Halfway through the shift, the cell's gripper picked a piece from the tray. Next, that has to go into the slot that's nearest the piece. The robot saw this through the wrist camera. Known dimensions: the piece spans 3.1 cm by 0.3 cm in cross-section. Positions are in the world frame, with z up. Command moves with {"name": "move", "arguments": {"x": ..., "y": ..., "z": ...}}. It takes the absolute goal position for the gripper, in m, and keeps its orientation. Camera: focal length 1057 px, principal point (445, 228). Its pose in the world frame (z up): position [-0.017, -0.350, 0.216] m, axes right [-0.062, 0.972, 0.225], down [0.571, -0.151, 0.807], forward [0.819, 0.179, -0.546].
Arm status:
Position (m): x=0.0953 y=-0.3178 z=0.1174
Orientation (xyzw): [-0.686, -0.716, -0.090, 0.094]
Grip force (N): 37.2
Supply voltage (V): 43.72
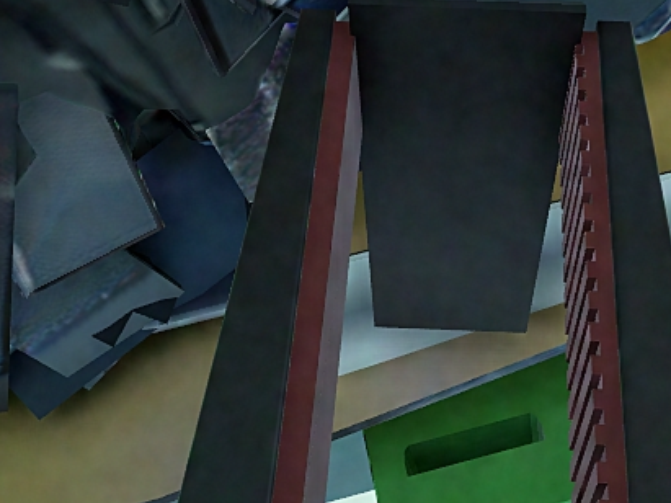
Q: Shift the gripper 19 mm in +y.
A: {"name": "move", "arguments": {"x": 0.0953, "y": -0.2988, "z": 0.1174}}
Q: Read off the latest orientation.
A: [-0.686, -0.716, -0.090, 0.094]
